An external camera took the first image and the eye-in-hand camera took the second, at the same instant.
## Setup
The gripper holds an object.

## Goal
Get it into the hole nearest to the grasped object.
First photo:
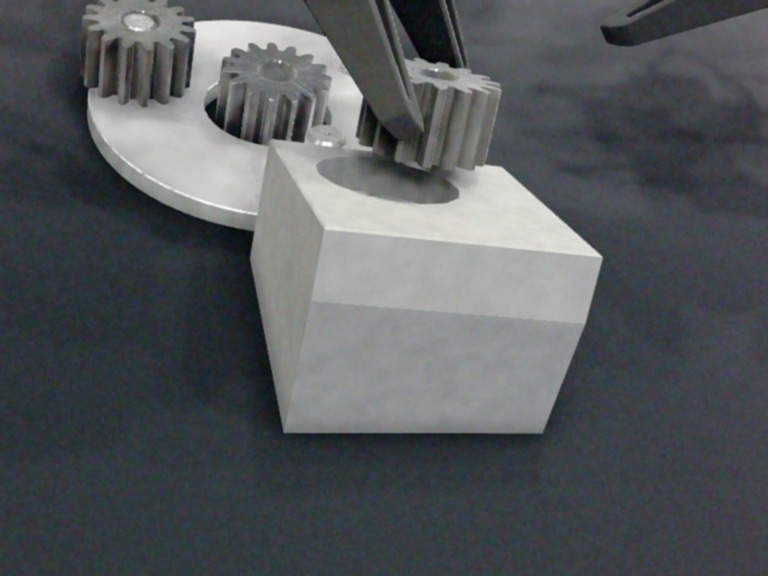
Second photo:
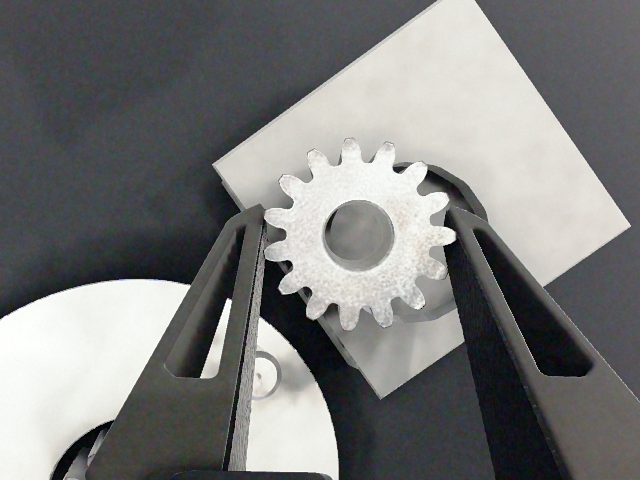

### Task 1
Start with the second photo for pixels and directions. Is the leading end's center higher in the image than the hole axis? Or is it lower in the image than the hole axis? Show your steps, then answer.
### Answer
Leading end at (352, 232), hole at (410, 243)
Gap along the axis ≈ 7.6 mm
Pushed straight in, it lands at (350, 231)
Its miss has a component of 11.6 px up in the image
Scale that way ≈ 3.54 px/mm
Offset = 11.6 / 3.54 = 3.3 mm
=> higher
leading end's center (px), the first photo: (420, 150)
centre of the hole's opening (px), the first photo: (388, 179)
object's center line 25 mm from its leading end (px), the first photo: (436, 73)
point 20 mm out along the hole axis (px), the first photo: (400, 117)
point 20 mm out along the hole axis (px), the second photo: (423, 247)
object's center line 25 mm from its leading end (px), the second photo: (358, 235)
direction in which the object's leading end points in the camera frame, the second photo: [0.01, -0.04, 1.00]
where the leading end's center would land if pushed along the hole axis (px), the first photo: (415, 172)
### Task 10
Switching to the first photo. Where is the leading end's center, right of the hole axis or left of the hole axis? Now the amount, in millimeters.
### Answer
right, 8.0 mm
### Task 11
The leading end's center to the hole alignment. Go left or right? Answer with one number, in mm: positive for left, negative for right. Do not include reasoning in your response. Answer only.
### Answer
8.0
